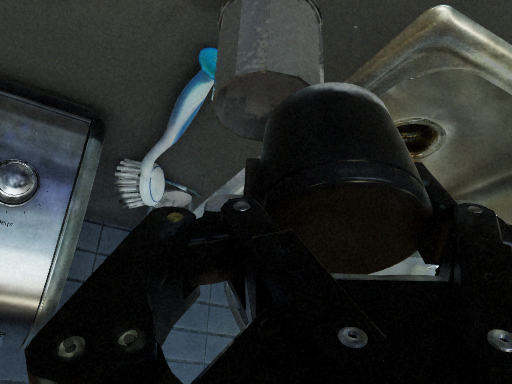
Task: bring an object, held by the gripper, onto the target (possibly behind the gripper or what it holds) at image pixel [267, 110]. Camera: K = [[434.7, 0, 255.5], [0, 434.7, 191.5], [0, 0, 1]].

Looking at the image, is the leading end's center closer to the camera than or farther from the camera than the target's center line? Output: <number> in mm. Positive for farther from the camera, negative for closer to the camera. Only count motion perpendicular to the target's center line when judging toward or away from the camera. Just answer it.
-3.5

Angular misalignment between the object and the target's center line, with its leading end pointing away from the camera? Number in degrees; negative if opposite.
11.9

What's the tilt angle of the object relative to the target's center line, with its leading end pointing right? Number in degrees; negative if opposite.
-2.7

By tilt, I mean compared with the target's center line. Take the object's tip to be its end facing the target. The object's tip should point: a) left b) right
b

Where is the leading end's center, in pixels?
(326, 132)

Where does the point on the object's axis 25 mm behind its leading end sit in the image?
(332, 178)

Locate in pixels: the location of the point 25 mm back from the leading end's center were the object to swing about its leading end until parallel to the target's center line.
(328, 186)

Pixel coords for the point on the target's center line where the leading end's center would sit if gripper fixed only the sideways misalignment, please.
(266, 137)

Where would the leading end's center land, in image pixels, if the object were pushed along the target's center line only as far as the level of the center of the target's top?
(325, 104)
